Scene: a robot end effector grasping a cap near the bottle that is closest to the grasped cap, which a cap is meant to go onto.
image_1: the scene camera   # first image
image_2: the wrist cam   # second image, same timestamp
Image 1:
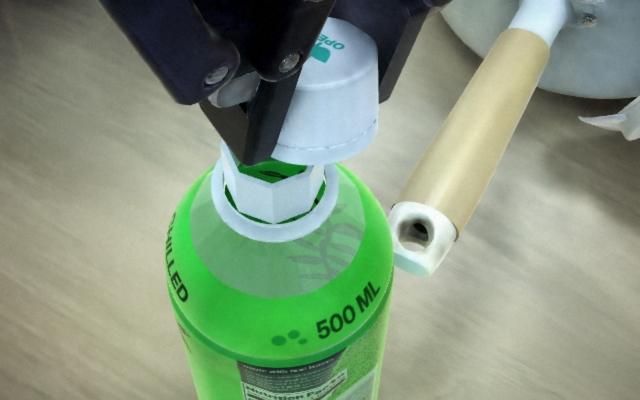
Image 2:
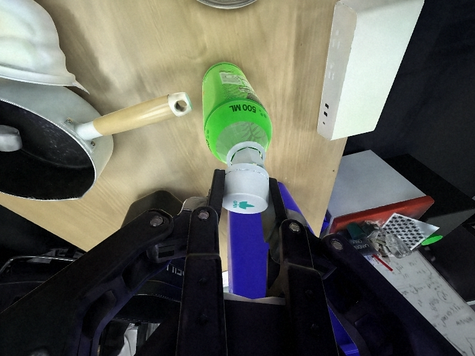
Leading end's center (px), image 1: (312, 126)
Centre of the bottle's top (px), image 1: (272, 143)
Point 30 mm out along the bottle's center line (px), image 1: (268, 68)
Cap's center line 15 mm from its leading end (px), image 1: (310, 71)
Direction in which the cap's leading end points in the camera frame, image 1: [0.03, 0.77, 0.64]
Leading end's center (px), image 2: (246, 176)
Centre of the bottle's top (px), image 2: (250, 174)
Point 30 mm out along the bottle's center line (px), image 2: (260, 207)
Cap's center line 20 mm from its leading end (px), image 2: (243, 204)
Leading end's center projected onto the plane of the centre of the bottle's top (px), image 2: (243, 166)
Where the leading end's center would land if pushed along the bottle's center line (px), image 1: (312, 149)
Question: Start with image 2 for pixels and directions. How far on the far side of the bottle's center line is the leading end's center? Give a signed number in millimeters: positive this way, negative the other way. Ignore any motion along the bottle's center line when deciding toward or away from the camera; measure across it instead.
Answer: -9.0
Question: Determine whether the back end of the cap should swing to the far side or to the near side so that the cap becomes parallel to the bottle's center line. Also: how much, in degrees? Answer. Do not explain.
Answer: Near side, 12.0 degrees
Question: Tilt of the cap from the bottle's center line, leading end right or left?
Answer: Right
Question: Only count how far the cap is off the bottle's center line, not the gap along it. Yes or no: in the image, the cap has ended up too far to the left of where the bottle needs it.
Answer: Yes
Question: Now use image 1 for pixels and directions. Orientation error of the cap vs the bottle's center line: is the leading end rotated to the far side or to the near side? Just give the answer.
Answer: Near side
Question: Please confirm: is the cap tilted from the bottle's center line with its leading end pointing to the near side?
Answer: Yes
